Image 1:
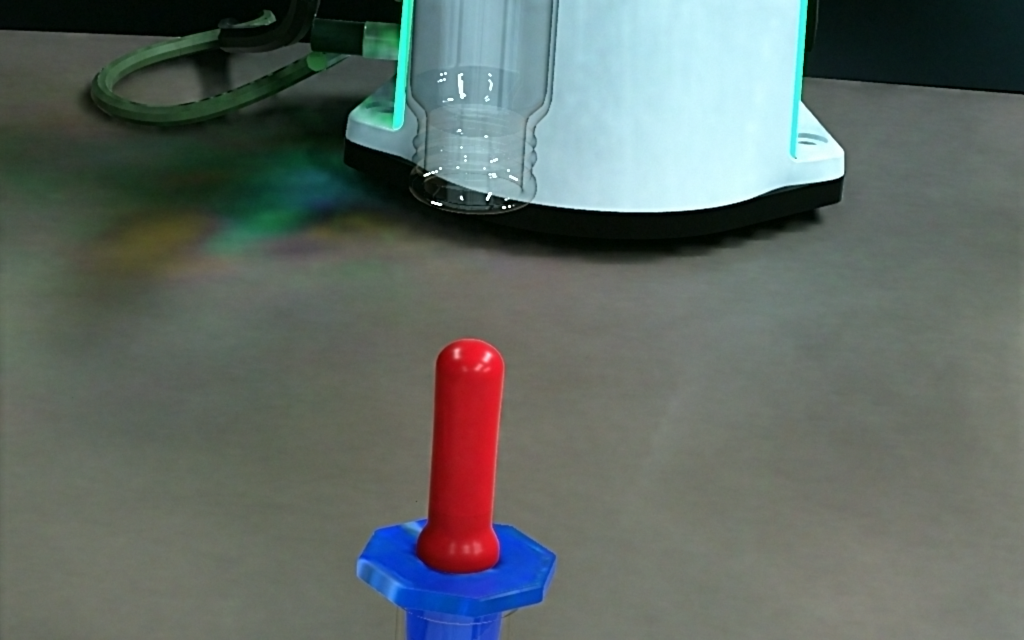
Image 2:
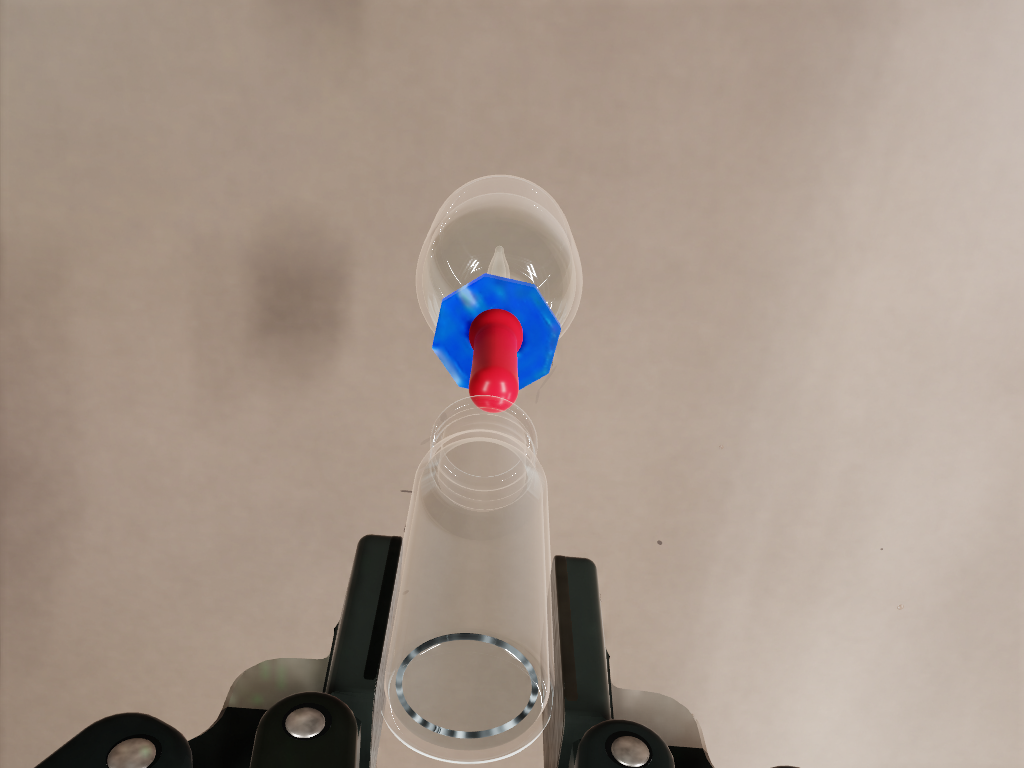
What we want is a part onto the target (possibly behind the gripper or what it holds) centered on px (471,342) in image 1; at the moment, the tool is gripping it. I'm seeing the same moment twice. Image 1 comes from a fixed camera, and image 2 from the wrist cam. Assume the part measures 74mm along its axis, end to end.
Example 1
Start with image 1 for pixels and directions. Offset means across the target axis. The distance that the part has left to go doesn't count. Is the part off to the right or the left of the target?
It's off to the left.
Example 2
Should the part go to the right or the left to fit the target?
It should go to the right.
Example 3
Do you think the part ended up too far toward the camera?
No
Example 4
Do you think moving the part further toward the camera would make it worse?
No
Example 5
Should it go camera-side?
Yes.
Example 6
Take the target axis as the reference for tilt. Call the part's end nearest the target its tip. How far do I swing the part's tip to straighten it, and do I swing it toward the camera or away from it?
3.4°, toward the camera
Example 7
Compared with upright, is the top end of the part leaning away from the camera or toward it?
toward
